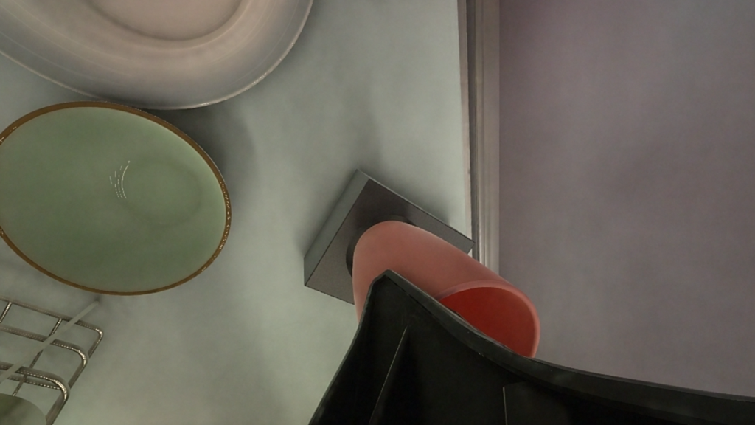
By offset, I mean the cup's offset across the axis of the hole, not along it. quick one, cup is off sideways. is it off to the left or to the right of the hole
to the left

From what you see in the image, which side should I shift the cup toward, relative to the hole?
The right

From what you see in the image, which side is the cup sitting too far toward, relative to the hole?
The left

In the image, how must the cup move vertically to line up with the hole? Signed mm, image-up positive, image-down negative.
-12.4 mm

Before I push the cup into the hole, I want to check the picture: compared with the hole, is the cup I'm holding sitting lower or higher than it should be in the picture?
higher

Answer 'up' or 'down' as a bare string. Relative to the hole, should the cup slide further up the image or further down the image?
down
